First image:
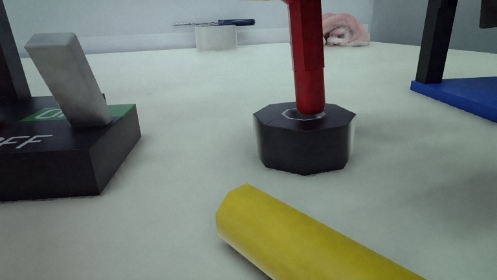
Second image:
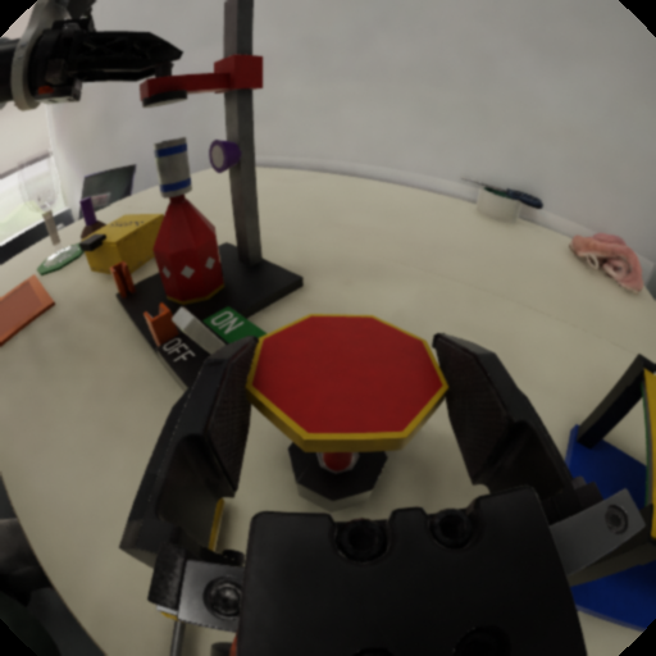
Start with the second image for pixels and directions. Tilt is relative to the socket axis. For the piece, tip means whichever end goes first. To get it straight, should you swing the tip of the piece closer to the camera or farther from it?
farther
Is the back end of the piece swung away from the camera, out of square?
Yes
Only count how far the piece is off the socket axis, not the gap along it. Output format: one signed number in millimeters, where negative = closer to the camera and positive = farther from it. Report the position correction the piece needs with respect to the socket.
4.6
